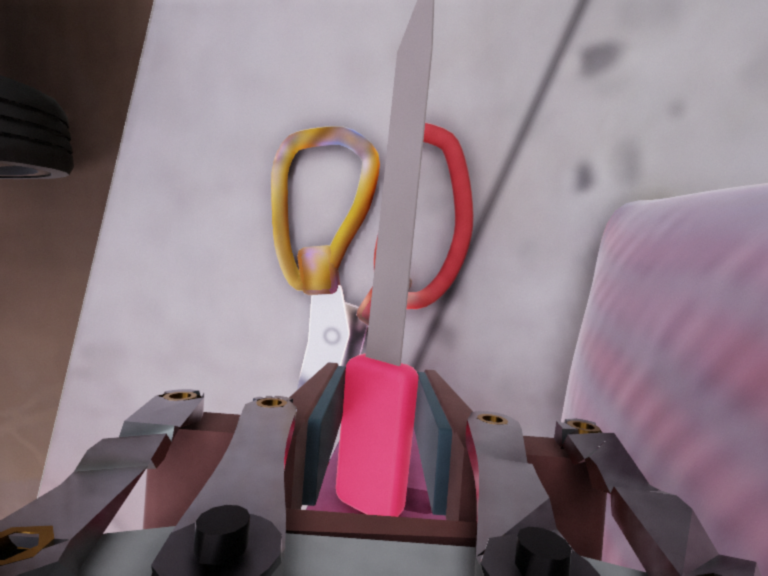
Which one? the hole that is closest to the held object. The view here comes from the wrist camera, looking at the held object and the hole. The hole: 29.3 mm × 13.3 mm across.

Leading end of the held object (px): (368, 506)
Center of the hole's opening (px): (397, 496)
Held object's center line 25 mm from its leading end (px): (374, 445)
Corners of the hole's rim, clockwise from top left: (364, 480), (434, 492), (433, 515), (358, 501)
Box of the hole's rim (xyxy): [358, 480, 434, 515]
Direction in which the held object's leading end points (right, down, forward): [-0.09, 0.99, 0.14]
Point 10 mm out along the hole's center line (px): (399, 474)
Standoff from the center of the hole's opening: 1.1 mm
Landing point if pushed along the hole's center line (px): (368, 509)
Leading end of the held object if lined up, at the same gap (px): (397, 494)
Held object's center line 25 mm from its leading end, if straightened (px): (373, 447)
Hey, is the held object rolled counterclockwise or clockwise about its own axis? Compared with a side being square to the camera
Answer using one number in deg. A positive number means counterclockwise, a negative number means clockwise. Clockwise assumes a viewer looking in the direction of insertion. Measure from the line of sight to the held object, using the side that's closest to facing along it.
-29
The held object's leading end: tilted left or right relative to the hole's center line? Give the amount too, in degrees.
1° left
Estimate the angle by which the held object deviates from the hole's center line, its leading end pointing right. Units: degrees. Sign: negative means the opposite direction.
-1
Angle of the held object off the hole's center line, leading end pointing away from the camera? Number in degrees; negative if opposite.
-2
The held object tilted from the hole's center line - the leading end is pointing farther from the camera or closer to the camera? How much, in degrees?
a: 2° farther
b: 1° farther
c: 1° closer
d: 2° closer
d
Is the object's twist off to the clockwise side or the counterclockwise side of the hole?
clockwise
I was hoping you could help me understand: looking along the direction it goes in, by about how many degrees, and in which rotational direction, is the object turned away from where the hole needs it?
22° clockwise
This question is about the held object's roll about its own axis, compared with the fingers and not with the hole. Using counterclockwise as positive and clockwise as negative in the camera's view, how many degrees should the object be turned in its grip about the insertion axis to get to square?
+30°
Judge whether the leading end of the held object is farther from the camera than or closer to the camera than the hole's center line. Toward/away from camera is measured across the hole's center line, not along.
Closer
